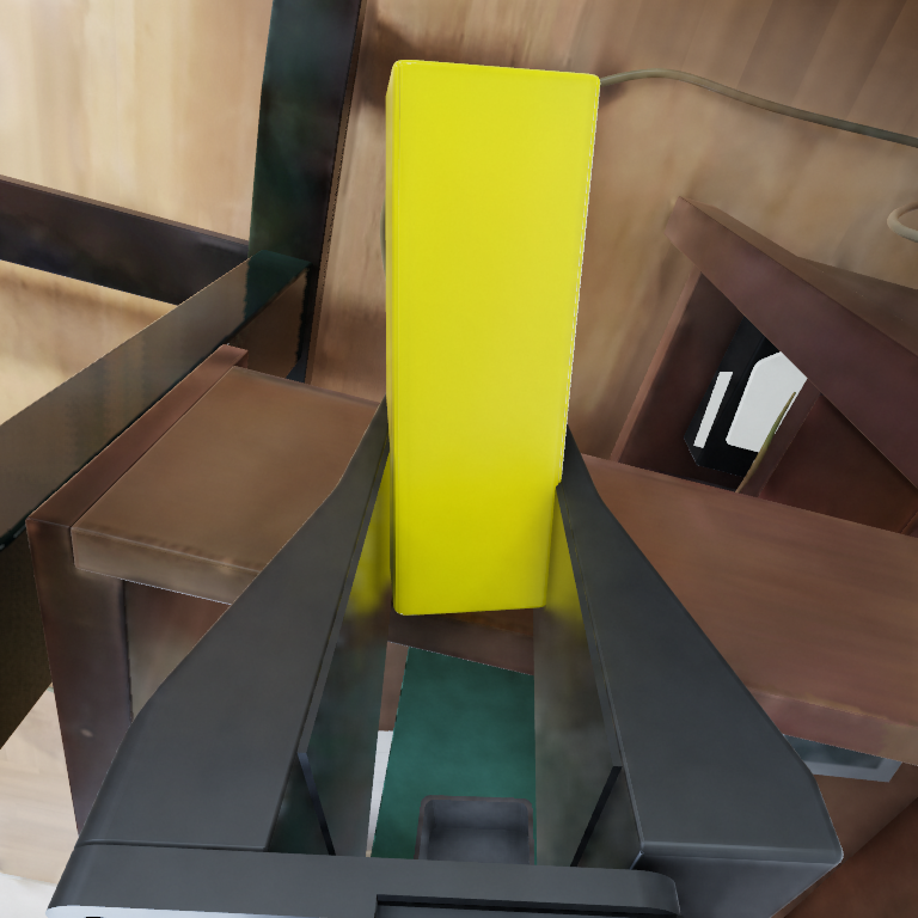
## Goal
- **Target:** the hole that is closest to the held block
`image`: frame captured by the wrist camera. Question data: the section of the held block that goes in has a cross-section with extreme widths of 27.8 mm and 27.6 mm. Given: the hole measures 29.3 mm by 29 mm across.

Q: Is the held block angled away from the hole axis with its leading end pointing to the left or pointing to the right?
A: left
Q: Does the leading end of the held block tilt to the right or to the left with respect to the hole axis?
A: left
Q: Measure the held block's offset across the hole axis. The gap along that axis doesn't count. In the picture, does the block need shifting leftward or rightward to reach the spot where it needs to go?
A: It needs shifting leftward.
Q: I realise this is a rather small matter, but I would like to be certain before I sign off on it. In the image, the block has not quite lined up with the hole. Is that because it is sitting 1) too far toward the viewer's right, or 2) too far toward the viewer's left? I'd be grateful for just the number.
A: 1
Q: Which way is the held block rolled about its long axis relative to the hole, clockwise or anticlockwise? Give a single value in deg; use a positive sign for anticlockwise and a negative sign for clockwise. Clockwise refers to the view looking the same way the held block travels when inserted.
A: 13
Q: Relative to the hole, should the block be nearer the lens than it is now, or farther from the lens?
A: Nearer
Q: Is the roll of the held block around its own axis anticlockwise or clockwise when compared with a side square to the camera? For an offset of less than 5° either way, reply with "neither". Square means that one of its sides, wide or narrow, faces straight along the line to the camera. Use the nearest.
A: anticlockwise
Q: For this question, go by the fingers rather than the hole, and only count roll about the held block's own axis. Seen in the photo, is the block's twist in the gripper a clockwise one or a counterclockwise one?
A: It's a counterclockwise twist.
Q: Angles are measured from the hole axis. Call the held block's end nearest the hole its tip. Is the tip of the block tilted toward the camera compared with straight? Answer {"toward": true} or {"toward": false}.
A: {"toward": true}
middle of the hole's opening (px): (473, 855)
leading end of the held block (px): (462, 571)
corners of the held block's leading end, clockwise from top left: (386, 539), (515, 534), (551, 610), (393, 618)
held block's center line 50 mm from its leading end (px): (475, 305)
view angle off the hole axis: 28°
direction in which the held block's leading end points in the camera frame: [-0.04, 0.93, 0.37]
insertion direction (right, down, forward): [0.07, 0.86, 0.51]
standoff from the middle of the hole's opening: 93.8 mm
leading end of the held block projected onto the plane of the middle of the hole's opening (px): (486, 842)
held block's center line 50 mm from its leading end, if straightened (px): (439, 317)
